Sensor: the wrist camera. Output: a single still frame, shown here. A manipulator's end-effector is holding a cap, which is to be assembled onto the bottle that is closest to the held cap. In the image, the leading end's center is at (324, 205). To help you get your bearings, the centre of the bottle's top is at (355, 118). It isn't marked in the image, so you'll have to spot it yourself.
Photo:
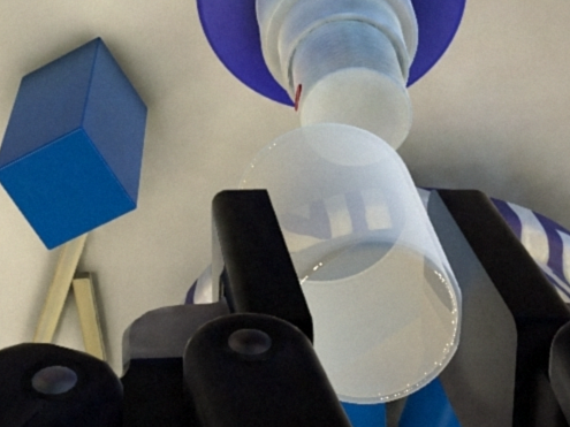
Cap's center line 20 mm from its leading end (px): (352, 276)
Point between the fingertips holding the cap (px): (343, 255)
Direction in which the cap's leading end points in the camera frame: [0.01, -0.29, 0.96]
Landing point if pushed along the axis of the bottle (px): (314, 121)
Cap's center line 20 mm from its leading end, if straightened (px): (334, 290)
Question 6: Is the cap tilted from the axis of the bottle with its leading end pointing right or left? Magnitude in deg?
6.9° left
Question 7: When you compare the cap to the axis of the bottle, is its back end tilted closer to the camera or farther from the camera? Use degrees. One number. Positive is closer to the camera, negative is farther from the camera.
4.7
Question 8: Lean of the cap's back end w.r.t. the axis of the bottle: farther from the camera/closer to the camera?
Closer
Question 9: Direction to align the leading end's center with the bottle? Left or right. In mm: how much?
6 mm right
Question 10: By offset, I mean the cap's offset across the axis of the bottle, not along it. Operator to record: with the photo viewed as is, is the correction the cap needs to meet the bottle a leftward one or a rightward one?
Rightward
